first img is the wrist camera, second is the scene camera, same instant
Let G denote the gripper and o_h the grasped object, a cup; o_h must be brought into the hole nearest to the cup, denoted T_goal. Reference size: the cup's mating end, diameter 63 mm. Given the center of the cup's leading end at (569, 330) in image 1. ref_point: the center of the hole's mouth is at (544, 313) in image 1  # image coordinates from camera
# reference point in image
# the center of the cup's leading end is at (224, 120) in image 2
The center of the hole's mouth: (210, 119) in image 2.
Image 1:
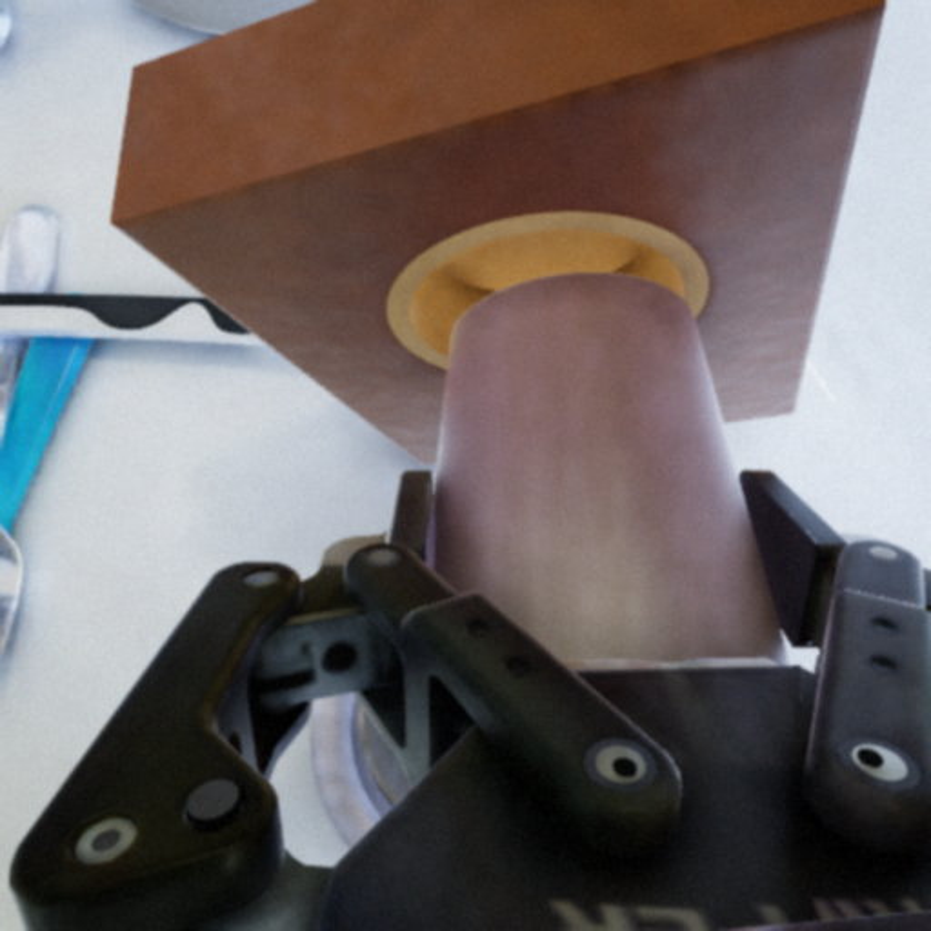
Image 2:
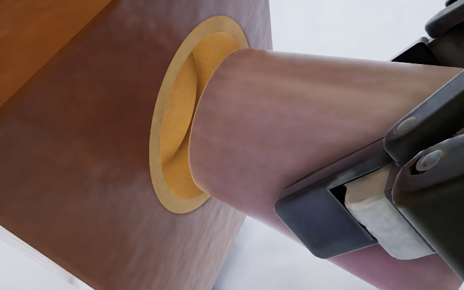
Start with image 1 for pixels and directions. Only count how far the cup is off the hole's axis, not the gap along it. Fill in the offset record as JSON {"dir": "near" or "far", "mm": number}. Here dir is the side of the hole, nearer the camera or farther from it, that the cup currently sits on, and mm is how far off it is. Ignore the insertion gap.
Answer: {"dir": "far", "mm": 4.0}

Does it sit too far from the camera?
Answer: Yes.

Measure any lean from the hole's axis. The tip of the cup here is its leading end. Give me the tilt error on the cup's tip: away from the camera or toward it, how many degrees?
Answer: Toward the camera, 3°

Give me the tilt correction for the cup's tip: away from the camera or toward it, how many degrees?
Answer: Away from the camera, 3°
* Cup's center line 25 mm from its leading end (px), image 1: (576, 429)
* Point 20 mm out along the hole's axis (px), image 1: (550, 391)
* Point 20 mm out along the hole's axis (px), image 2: (259, 132)
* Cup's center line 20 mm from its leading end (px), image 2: (272, 135)
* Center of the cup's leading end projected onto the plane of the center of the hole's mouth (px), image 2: (218, 118)
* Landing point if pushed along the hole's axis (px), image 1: (568, 319)
